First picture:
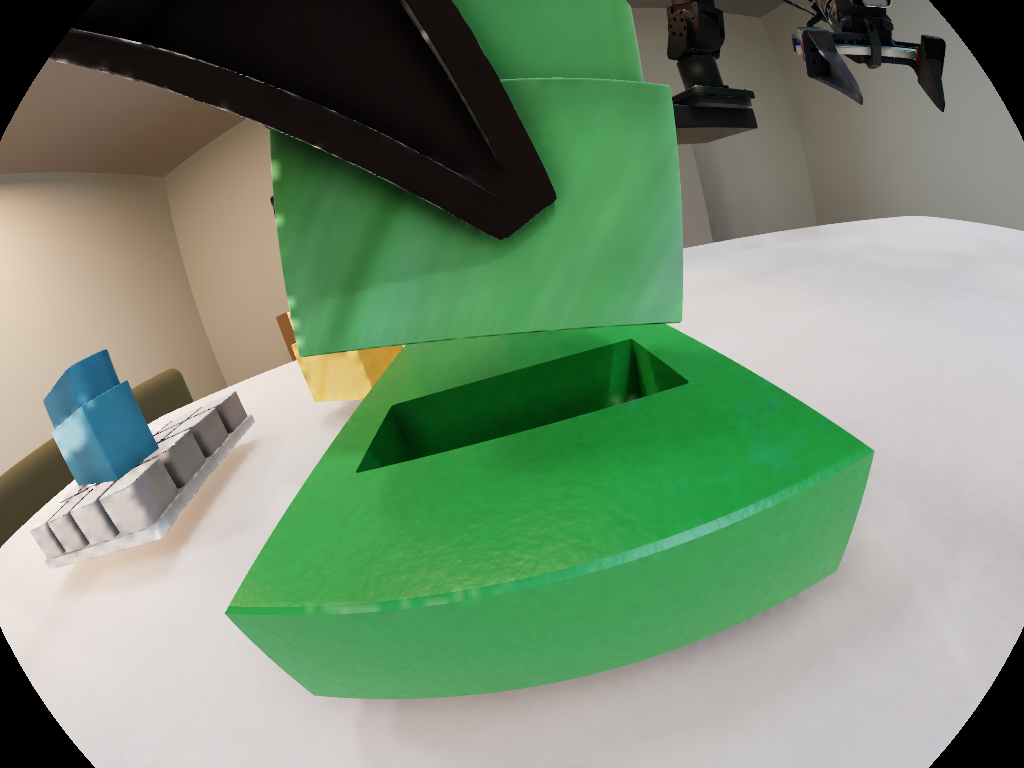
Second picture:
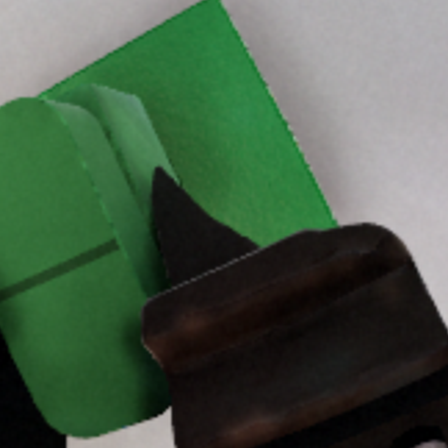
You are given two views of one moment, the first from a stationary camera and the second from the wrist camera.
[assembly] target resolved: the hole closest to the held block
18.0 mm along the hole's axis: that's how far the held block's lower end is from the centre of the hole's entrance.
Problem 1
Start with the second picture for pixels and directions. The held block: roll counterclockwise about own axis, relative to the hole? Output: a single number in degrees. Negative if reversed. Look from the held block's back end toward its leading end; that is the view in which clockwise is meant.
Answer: -1
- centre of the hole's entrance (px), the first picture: [513, 396]
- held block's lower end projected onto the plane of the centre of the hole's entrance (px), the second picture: [148, 214]

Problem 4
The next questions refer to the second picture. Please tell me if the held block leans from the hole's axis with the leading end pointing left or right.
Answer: right

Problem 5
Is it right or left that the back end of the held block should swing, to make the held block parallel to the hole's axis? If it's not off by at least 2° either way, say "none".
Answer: right
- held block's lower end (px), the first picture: [488, 316]

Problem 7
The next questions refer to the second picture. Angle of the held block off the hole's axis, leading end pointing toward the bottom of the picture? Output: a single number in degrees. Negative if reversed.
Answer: 10

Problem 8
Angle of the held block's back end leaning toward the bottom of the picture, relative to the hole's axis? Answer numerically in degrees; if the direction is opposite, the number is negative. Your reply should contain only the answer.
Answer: -10
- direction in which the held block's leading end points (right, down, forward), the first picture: [0.08, 0.93, 0.36]

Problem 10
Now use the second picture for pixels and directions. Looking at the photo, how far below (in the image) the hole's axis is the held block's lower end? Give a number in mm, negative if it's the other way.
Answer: -1.5

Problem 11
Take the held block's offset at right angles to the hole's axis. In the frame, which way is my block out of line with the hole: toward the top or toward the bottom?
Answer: top

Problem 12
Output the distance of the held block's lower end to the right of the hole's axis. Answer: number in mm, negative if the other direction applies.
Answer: 2.9

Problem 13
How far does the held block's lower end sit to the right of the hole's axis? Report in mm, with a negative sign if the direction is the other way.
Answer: 2.9
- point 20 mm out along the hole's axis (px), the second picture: [124, 240]
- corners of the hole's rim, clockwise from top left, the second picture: [37, 146], [132, 92], [240, 290], [143, 333]
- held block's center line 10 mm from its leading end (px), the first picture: [483, 262]
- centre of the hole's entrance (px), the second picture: [138, 218]
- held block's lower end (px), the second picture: [136, 233]
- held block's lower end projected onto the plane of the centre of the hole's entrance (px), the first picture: [514, 403]
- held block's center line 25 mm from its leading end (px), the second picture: [106, 247]
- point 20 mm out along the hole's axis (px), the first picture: [486, 303]

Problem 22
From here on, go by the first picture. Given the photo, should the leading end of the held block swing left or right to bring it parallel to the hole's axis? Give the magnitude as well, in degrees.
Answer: 11° right
